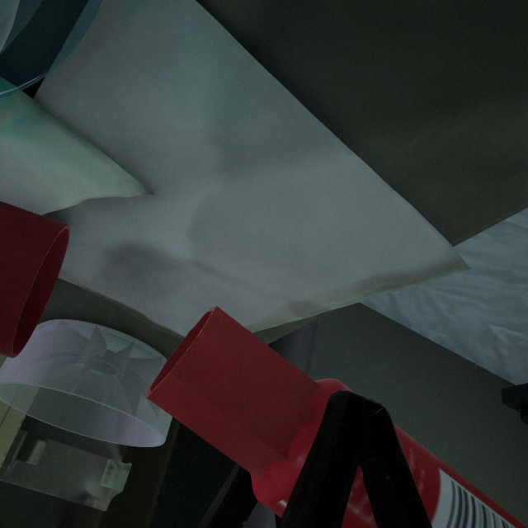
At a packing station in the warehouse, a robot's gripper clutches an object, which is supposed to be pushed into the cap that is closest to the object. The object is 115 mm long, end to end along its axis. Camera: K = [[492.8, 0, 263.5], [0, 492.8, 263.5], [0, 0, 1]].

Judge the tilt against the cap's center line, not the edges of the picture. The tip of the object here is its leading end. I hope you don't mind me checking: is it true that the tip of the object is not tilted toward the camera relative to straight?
Yes
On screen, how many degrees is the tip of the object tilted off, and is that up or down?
19°, up
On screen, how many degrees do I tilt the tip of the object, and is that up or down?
19°, down
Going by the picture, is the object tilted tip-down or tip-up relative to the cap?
tip-up
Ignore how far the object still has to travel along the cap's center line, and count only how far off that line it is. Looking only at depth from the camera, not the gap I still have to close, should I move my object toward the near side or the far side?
Toward the far side.
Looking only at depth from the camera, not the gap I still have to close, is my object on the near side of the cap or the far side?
It's on the near side.
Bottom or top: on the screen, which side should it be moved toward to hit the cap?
top
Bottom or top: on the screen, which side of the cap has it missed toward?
bottom
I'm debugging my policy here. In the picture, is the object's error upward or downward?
Downward
